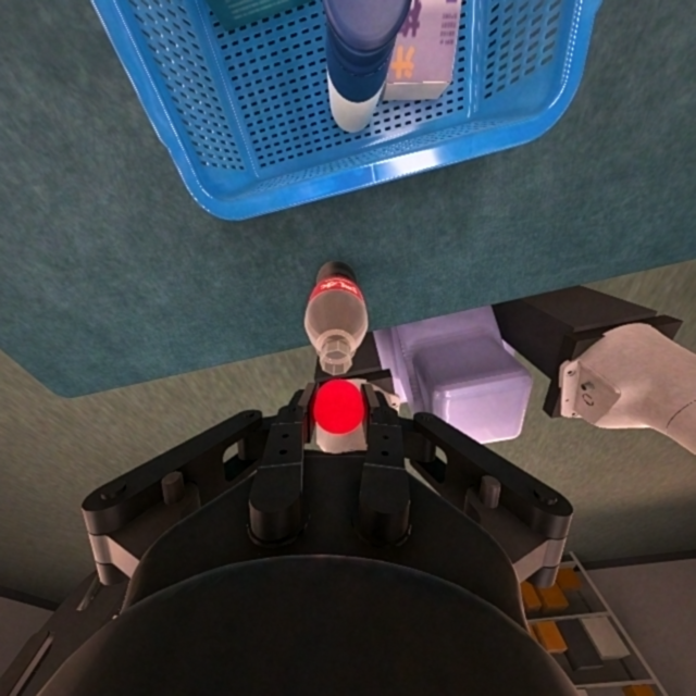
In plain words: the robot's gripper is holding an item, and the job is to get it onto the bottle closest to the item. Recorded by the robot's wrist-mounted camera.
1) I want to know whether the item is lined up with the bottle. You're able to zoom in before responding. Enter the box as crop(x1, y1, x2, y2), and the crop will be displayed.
crop(300, 300, 430, 430)
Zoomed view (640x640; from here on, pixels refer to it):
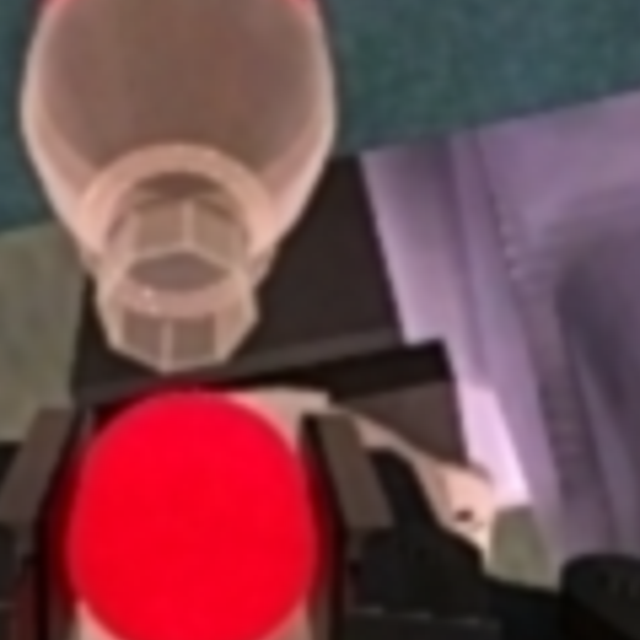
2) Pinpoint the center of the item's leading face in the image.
(193, 493)
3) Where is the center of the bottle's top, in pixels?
(176, 309)
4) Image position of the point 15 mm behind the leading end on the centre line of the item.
(191, 552)
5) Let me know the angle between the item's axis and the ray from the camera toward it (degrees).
27°
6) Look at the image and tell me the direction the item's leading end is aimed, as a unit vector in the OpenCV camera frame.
[-0.03, -0.25, 0.97]
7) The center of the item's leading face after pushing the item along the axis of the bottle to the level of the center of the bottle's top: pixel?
(194, 350)
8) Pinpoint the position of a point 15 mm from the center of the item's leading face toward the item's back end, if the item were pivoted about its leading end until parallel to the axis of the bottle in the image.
(192, 582)
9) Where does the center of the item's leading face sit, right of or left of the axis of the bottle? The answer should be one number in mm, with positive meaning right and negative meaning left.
2.7
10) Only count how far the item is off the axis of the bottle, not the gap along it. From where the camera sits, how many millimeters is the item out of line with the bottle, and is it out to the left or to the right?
2.7 mm, to the right
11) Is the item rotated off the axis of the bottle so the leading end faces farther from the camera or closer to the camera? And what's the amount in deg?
Farther, 17°
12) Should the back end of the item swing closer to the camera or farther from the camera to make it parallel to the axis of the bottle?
Farther
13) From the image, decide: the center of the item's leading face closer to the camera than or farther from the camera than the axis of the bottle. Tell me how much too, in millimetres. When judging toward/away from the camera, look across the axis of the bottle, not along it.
Farther, 7.5 mm
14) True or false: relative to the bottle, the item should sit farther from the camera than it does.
False
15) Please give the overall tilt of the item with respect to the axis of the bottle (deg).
17°
